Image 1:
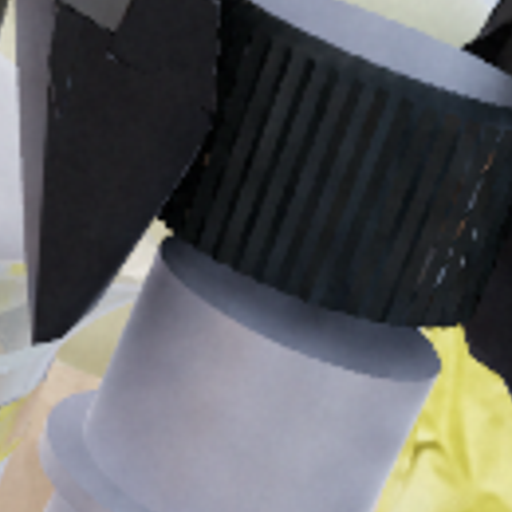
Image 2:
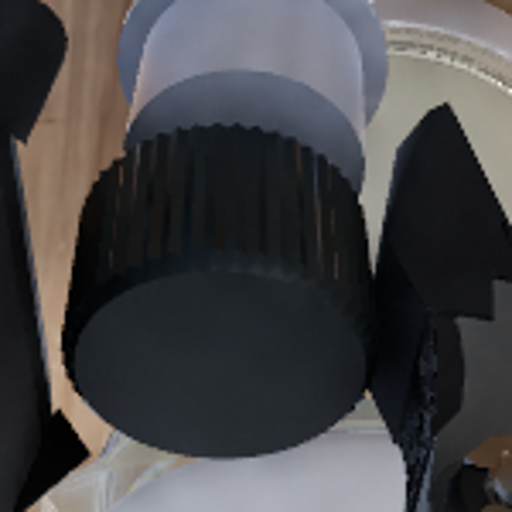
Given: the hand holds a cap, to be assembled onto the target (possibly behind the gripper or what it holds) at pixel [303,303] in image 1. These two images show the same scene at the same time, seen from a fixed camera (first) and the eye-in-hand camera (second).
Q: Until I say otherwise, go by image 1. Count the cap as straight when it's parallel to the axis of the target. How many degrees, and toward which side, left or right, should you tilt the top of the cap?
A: 3 degrees, right
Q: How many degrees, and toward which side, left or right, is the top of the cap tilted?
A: 3 degrees, left
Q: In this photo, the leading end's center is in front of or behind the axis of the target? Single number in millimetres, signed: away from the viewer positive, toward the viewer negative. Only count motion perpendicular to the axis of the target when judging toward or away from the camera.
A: 7
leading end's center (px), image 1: [309, 247]
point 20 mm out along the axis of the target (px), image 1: [401, 89]
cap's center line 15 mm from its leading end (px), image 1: [371, 90]
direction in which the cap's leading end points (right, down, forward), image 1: [-0.37, 0.88, 0.30]
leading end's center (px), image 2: [222, 235]
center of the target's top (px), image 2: [242, 170]
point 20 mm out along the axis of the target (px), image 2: [230, 305]
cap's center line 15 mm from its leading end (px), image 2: [220, 338]
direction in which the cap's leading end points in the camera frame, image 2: [0.03, -0.69, 0.72]
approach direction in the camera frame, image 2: [0.08, -0.69, 0.72]
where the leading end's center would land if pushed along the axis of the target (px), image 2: [224, 218]
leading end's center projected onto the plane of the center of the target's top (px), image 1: [297, 275]
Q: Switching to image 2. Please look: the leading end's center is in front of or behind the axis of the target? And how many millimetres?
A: behind, 7 mm
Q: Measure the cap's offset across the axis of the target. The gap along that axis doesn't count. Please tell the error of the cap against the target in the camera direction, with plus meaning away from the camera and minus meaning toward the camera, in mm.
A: +7 mm
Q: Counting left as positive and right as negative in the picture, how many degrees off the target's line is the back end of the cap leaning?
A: -3°
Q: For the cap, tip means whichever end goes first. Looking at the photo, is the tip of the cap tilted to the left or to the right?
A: To the left.
